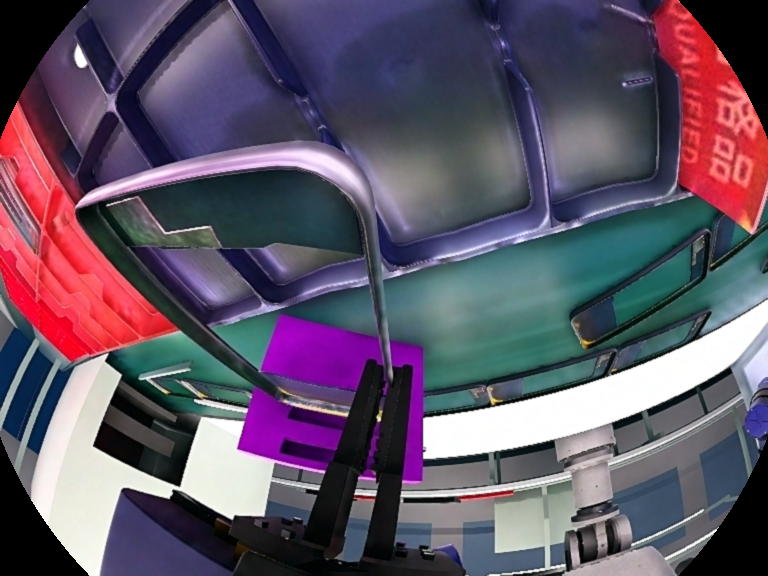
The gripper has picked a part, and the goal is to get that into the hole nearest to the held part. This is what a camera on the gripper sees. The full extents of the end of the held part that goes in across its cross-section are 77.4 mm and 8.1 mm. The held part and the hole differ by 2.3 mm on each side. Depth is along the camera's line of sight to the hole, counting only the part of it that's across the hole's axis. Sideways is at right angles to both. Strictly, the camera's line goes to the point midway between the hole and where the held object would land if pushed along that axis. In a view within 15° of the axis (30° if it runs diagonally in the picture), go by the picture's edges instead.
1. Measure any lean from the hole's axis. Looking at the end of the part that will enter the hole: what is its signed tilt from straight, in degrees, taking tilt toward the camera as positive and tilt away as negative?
-15.4°

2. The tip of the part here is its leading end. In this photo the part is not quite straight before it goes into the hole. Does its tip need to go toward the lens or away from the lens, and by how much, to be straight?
Toward the lens, 15.4°

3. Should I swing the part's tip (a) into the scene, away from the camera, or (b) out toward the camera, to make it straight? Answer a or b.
b

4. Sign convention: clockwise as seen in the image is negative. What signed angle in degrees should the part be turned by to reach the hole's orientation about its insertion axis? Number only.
3.6

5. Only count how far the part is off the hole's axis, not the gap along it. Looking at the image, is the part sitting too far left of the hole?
Yes

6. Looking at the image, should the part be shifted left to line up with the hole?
No

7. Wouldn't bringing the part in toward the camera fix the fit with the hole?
No

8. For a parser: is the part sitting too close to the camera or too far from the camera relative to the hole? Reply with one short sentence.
It is too close to the camera.

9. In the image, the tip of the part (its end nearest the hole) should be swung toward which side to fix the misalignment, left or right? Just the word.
left

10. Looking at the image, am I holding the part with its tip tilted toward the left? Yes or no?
No
